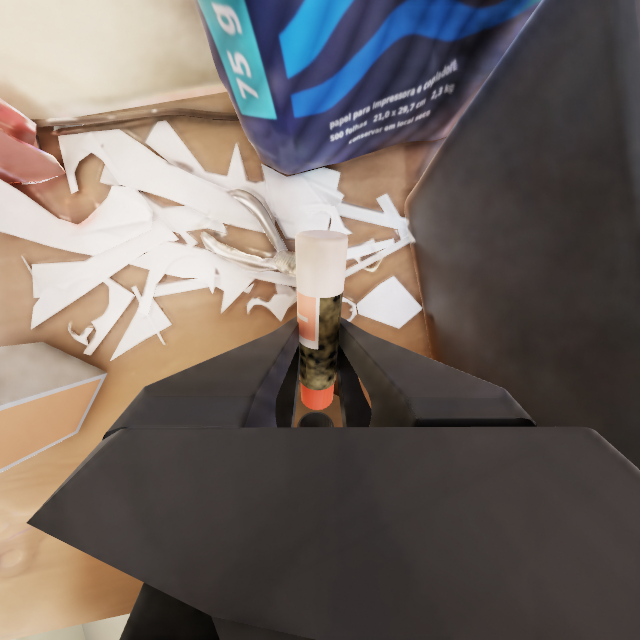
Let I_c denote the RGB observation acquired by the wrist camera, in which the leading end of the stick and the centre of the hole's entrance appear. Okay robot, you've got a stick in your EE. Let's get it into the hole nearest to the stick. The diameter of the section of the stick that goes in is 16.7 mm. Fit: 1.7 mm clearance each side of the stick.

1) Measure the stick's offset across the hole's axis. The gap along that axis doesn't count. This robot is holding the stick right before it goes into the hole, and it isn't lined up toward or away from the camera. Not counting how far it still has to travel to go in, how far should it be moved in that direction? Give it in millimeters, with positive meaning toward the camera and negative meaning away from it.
-2.3 mm
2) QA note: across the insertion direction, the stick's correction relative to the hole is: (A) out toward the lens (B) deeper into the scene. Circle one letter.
B
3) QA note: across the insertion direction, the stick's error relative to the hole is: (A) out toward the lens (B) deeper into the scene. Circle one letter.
A
